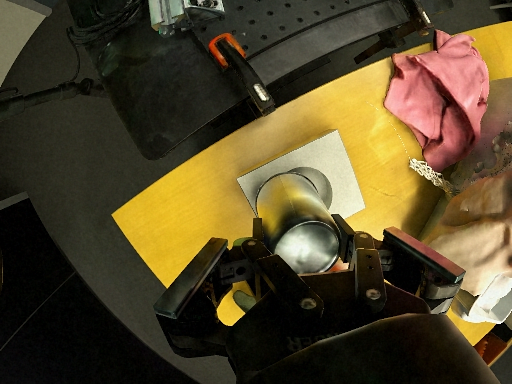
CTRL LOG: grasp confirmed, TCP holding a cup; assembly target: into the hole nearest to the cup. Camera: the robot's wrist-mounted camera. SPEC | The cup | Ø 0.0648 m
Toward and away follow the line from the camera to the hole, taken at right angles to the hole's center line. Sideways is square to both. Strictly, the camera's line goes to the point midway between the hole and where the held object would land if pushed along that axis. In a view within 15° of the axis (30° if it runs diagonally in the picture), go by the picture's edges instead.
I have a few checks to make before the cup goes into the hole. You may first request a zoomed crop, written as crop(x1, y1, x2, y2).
crop(180, 110, 330, 260)
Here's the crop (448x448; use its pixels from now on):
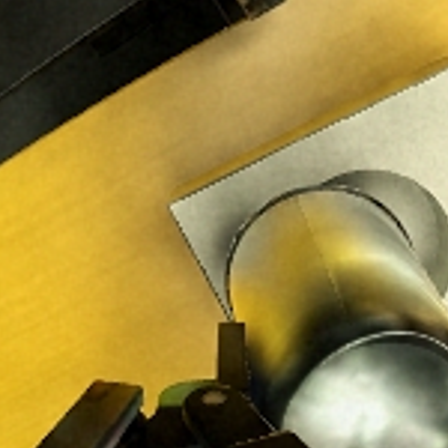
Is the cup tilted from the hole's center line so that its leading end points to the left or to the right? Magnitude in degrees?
1 degree right
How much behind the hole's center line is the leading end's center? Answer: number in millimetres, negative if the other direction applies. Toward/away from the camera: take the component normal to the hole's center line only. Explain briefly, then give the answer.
Leading end at (321, 279), hole at (367, 262)
Gap along the axis ≈ 23.6 mm
Pushed straight in, it lands at (312, 258)
Its miss has a component of 31.1 px toward the viewer
Scale that way ≈ 2.54 px/mm
Offset = 31.1 / 2.54 = 12.2 mm
Answer: -12.2
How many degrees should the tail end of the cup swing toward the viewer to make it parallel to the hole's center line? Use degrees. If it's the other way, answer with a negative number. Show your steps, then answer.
If it were straight, the cup would be seen about 20° from end-on
It's seen about 22° from end-on
Its tail end leans 22 - 20 = 2° away from the viewer, so its leading end points toward the viewer
Answer: 2
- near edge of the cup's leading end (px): (272, 198)
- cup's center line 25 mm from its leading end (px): (333, 307)
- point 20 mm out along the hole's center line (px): (379, 279)
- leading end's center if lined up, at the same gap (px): (381, 282)
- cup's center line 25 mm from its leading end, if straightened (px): (333, 305)
